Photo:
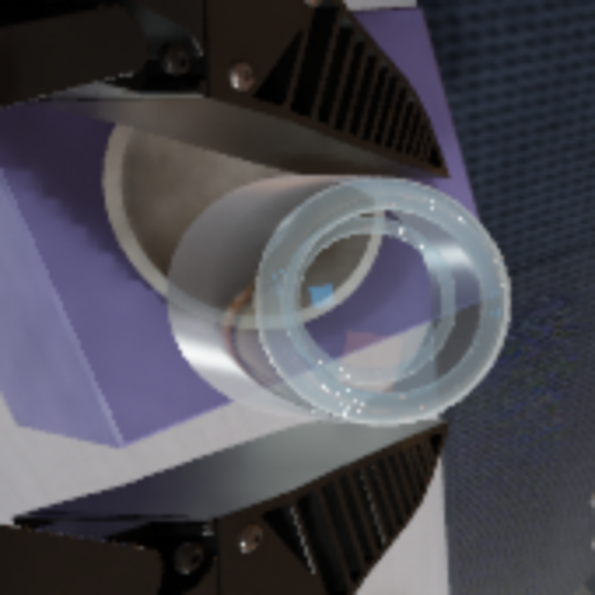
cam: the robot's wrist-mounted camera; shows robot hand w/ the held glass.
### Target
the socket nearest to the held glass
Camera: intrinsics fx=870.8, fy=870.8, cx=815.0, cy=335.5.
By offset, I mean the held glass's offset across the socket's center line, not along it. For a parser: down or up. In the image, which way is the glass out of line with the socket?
down
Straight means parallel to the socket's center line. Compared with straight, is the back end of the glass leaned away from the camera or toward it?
Toward the camera
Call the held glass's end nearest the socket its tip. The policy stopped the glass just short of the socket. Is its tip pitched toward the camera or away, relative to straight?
Its tip is pitched away from the camera.
